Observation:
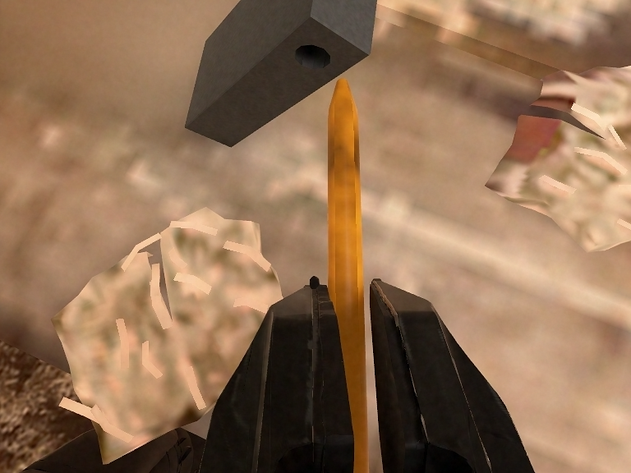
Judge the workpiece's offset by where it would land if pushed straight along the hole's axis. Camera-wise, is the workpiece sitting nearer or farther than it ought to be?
nearer
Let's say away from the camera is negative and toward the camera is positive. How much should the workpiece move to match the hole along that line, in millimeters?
-3 mm
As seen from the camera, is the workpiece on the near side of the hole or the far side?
near
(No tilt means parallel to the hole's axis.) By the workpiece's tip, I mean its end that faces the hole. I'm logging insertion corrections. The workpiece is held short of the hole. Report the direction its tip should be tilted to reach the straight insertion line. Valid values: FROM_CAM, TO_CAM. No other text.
TO_CAM
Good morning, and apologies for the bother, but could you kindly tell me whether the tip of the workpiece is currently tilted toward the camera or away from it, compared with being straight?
Away
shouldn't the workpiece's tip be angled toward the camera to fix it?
yes
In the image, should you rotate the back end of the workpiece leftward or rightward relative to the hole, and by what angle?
Leftward, 7.4°
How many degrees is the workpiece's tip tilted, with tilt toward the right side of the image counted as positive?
-7.4°
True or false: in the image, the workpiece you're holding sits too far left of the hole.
False
